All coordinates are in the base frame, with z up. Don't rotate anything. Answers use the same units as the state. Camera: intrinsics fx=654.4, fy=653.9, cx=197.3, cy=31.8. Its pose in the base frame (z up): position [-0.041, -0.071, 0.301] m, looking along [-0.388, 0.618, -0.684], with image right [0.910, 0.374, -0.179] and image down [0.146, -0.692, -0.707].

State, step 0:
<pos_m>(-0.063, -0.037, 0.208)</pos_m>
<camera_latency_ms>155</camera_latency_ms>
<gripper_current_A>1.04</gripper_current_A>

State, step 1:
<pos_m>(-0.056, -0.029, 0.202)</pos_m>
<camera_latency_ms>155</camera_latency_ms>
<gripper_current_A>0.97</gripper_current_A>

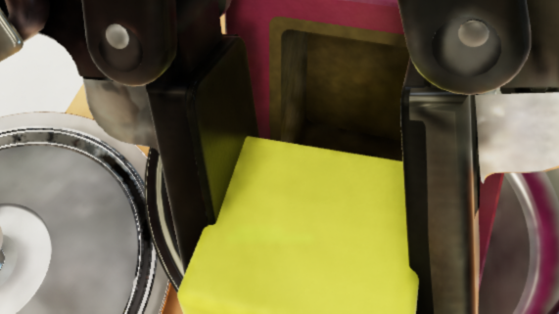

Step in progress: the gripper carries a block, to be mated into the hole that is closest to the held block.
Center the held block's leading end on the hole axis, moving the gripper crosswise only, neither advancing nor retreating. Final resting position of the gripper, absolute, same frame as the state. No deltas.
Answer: (-0.054, -0.027, 0.209)
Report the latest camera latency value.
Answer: 155 ms
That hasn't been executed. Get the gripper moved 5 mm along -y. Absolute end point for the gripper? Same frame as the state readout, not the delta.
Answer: (-0.056, -0.034, 0.202)
